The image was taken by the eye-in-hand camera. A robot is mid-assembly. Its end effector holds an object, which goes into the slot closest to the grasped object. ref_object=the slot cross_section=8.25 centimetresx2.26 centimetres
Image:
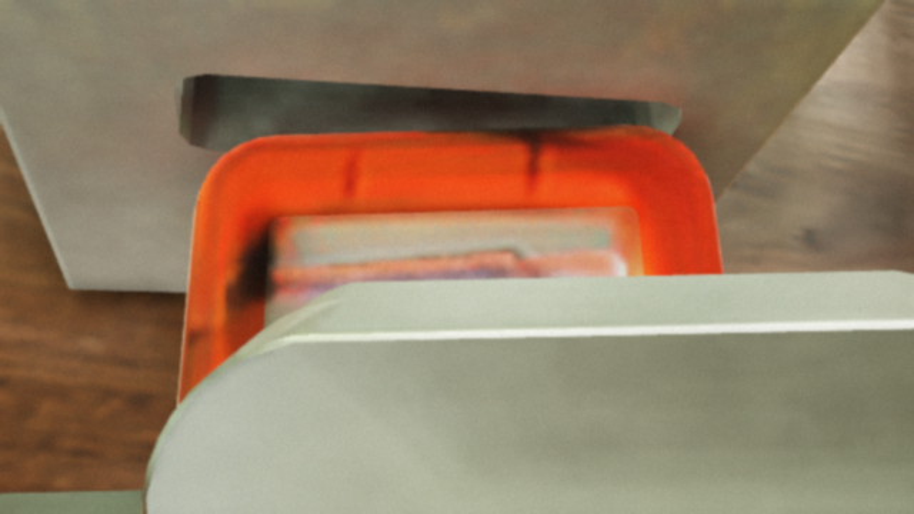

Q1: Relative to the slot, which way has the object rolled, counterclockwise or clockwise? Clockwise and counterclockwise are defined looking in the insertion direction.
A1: counterclockwise

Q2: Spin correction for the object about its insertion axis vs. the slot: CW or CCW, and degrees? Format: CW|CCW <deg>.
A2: CW 11
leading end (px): (452, 151)
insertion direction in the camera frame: [-0.04, -0.91, 0.42]
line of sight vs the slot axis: 58°

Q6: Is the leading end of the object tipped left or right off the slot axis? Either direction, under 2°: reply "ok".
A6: ok
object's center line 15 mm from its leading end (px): (454, 232)
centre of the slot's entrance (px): (432, 126)
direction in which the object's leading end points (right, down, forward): [-0.02, -0.91, 0.41]
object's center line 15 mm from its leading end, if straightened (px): (456, 231)

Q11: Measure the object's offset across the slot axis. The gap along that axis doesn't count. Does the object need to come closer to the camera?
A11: Yes.
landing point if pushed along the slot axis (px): (451, 136)
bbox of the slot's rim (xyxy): [171, 71, 692, 172]
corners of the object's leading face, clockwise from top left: (239, 128), (663, 115), (646, 172), (261, 184)

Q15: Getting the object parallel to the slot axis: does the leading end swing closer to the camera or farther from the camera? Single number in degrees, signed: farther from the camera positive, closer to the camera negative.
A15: 1
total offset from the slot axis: 5 mm
